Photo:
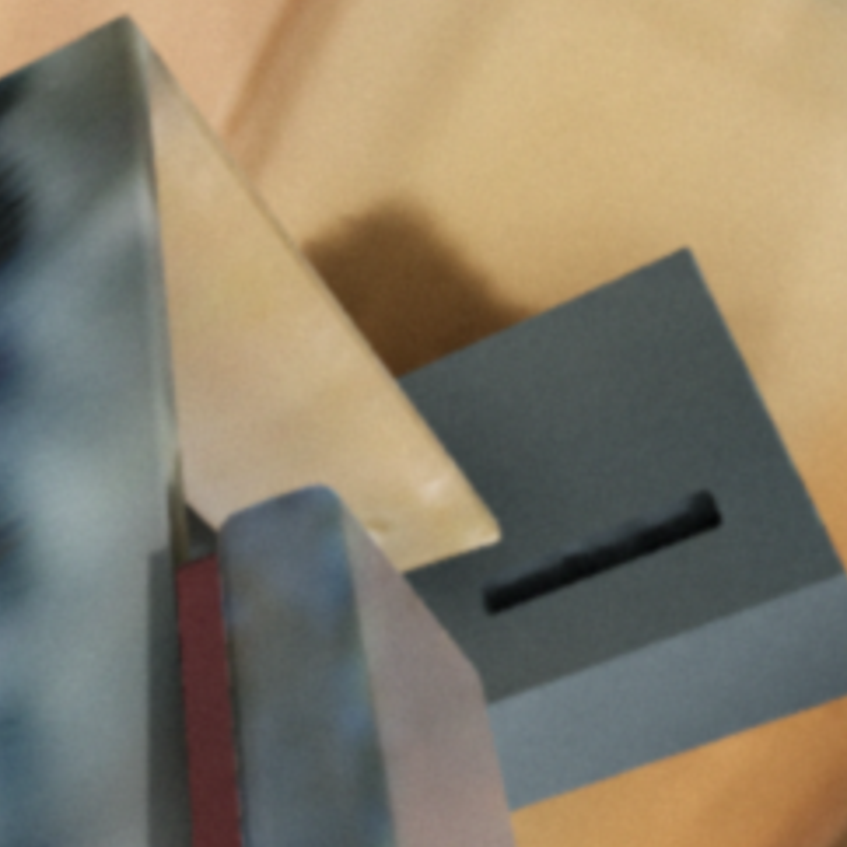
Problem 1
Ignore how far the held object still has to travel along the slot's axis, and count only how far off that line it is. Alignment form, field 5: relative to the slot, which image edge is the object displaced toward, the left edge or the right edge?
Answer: Left edge

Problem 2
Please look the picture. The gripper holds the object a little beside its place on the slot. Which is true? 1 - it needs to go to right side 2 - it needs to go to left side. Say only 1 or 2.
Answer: 1

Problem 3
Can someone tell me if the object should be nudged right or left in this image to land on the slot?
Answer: It should be nudged right.

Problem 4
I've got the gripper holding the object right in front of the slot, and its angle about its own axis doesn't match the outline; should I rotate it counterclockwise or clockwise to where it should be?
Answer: Rotate it 6° counterclockwise.

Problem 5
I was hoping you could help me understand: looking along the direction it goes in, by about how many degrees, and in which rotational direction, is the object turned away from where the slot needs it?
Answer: 6° clockwise

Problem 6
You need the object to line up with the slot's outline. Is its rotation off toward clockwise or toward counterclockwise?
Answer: It's off toward clockwise.

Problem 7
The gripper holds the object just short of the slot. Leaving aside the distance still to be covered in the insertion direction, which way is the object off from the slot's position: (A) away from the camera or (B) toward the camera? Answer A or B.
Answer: A

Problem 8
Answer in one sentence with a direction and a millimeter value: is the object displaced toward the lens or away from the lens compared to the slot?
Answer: It is displaced 6 mm away from the lens.

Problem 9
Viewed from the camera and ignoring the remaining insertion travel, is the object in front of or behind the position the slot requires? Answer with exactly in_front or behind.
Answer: behind
